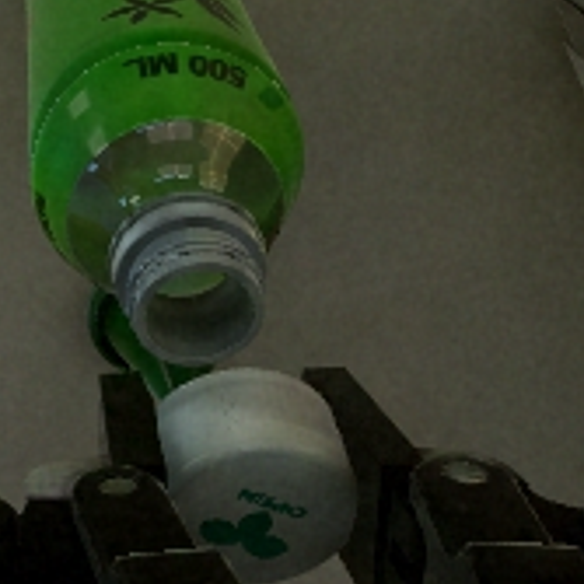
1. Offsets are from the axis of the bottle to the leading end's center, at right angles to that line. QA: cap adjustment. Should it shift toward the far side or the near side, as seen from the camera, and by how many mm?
Far side, 8.6 mm
